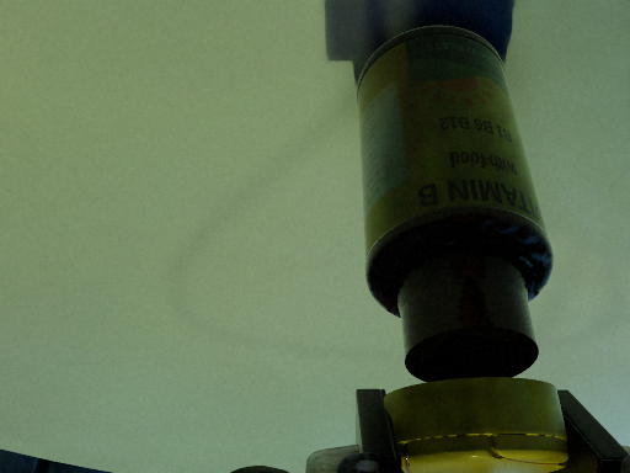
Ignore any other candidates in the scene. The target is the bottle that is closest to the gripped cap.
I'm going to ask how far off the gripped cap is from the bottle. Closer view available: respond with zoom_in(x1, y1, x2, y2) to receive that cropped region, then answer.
zoom_in(310, 153, 630, 473)
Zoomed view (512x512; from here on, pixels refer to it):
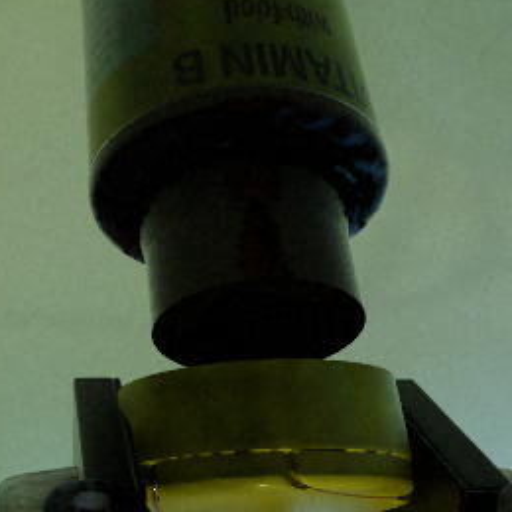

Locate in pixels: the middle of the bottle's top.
[257, 330]

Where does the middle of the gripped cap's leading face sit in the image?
[253, 388]

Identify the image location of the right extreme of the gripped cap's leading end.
[394, 380]

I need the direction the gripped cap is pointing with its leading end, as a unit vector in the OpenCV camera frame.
[-0.01, -0.91, 0.42]

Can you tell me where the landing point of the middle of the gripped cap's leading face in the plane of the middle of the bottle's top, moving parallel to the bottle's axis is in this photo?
[243, 324]

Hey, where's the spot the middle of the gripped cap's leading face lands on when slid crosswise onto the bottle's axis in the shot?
[266, 394]

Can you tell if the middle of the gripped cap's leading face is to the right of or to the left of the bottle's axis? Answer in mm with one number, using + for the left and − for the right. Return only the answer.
1.8

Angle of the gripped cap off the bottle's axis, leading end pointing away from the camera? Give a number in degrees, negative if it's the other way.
-13

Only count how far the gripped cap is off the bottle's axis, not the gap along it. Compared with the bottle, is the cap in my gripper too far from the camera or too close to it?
It's too close to the camera.

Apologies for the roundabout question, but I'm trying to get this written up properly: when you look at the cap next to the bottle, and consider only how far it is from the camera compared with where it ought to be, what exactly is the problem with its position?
It's too close to the camera
